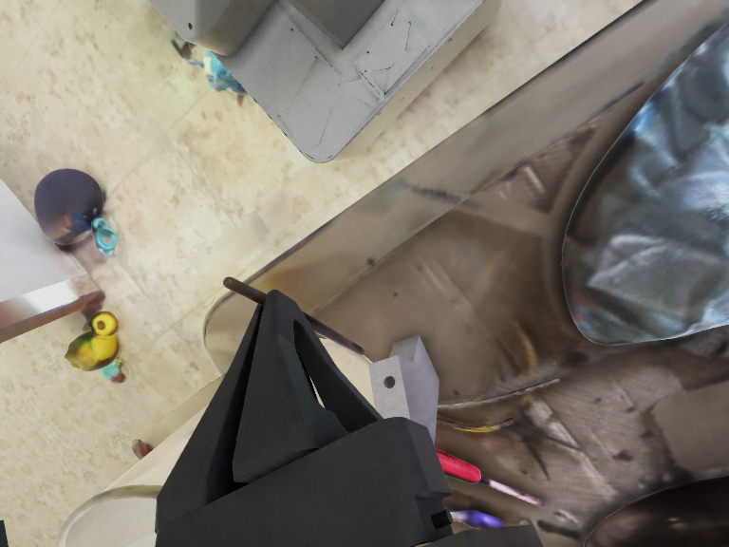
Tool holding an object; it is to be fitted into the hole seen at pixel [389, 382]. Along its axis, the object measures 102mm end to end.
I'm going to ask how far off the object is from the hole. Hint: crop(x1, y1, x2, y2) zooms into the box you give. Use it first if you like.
crop(300, 300, 400, 400)
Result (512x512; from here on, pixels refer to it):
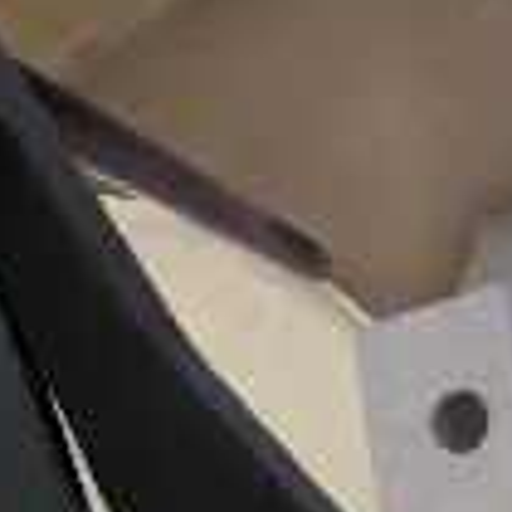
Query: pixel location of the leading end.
(322, 267)
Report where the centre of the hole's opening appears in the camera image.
(459, 421)
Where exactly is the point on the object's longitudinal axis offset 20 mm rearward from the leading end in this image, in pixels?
(227, 218)
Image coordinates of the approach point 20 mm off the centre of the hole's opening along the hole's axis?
(372, 387)
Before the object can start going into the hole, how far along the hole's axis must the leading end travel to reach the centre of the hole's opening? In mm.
16.1 mm
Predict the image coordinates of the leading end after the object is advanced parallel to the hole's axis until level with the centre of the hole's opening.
(392, 300)
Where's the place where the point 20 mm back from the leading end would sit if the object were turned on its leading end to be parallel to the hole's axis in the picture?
(223, 220)
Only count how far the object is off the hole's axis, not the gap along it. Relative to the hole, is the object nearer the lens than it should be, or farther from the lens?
Farther
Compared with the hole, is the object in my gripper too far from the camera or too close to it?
It's too far from the camera.
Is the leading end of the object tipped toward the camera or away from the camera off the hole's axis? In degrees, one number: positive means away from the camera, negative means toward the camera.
1
